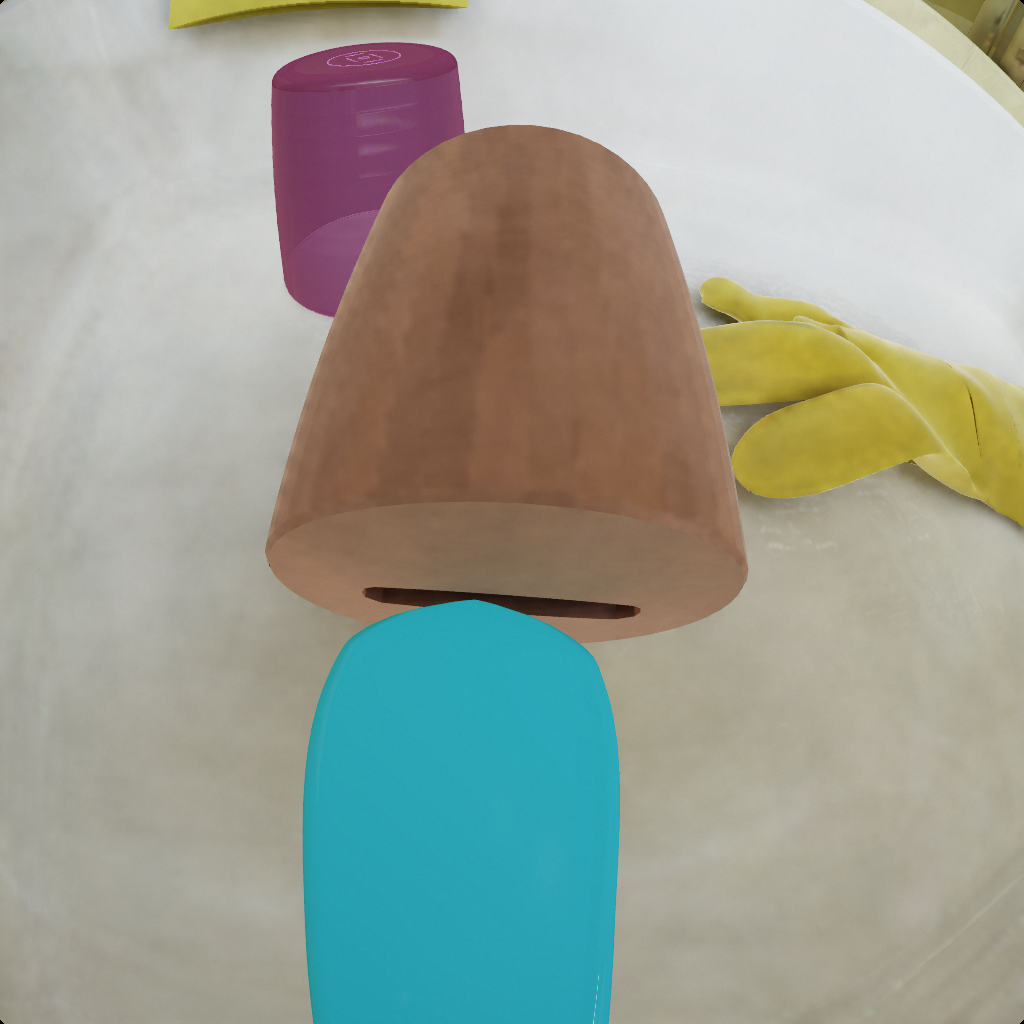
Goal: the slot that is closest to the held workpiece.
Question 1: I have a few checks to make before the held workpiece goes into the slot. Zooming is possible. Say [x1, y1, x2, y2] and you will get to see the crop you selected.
[120, 464, 680, 1024]
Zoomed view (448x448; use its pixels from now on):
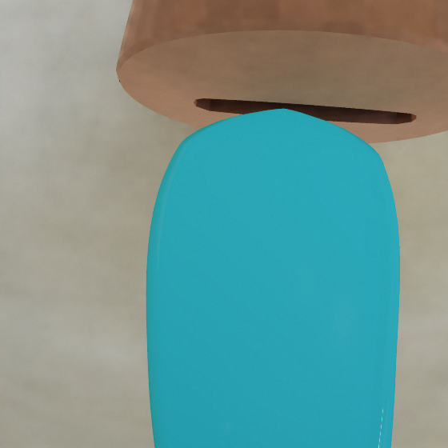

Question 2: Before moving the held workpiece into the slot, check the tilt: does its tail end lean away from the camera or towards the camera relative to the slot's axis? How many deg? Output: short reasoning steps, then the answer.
If it were straight, the held workpiece would be seen about 77° from end-on
It's seen about 61° from end-on
Its tail end leans 77 - 61 = 16° towards the camera, so its leading end points away from the camera
Final answer: 16 degrees towards
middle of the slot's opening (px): (307, 112)
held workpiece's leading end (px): (281, 117)
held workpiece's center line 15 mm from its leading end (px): (277, 243)
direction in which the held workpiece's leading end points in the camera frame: [-0.01, -0.76, 0.65]
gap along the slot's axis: 0.9 mm
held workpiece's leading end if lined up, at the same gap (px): (307, 119)
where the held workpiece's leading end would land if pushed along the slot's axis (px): (282, 110)
